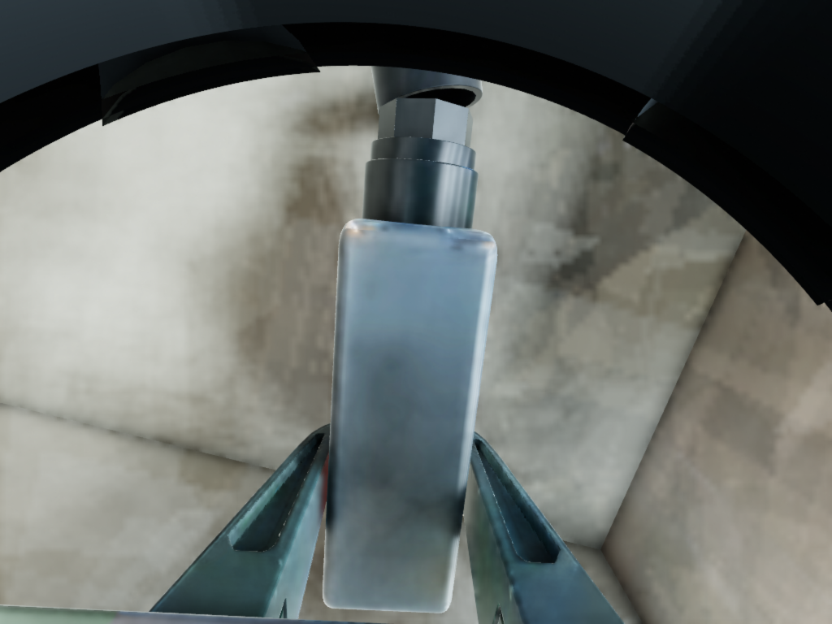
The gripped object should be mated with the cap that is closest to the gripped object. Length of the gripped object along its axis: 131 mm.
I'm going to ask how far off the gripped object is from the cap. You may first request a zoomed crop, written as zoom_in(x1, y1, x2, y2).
zoom_in(280, 0, 720, 440)
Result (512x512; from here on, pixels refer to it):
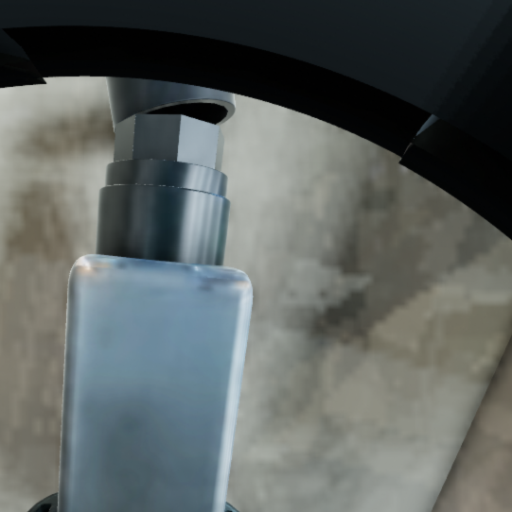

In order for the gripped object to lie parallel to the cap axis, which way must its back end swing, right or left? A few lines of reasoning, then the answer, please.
Leading end at (171, 131)
50 mm back along its center line: (152, 346)
If it were straight, that would be at (200, 344)
The difference has a component of 47.4 px left
At about 3.97 px/mm, that's 47.4 / 3.97 = 11.9 mm
Its back end leans asin(11.9 / 50) = 14° that way, so its leading end points right
Answer: Right

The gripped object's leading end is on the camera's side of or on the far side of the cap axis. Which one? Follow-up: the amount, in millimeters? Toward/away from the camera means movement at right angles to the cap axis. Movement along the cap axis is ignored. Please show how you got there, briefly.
Leading end at (171, 131), cap at (174, 123)
Gap along the axis ≈ 4.7 mm
Pushed straight in, it lands at (168, 109)
Its miss has a component of 14.5 px towards the camera
Scale that way ≈ 1.32 px/mm
Offset = 14.5 / 1.32 = 11.0 mm
Answer: Camera's side, 11.0 mm
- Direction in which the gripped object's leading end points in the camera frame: [0.09, -0.97, -0.22]
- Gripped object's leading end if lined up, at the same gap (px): (177, 143)
